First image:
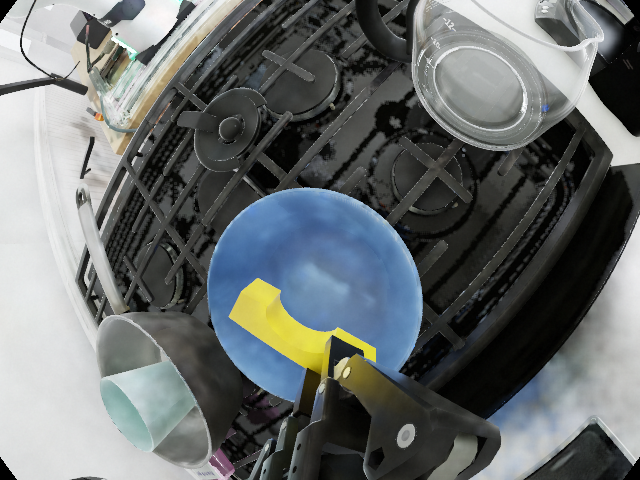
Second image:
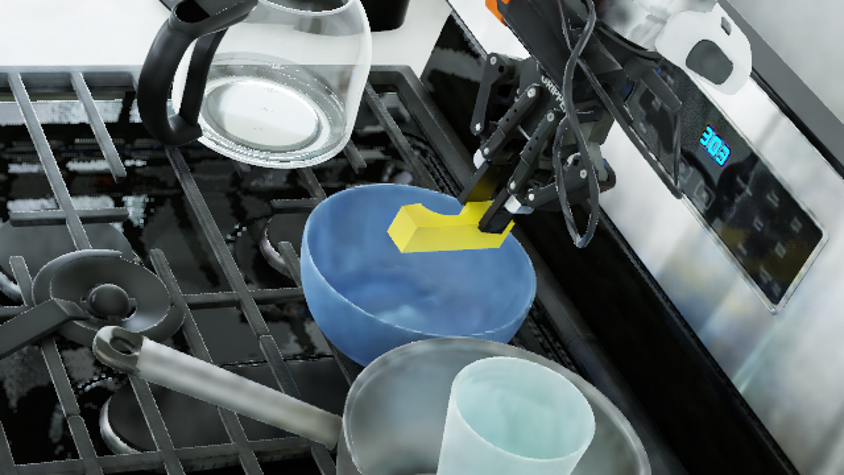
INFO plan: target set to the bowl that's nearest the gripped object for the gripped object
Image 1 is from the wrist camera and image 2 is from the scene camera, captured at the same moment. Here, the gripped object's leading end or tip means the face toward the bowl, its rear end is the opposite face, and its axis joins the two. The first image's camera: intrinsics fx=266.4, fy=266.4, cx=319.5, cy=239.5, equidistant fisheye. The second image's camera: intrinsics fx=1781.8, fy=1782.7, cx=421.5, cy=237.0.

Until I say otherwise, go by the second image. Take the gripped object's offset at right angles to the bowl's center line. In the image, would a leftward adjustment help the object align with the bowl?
Yes
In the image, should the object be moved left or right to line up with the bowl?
Left
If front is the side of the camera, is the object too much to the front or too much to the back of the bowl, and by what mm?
Too much to the back, 8.7 mm.
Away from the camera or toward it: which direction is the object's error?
Away from the camera.
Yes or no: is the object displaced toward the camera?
No
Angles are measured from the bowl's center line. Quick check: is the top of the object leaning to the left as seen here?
No.
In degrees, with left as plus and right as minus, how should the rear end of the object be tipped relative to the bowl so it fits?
+11°
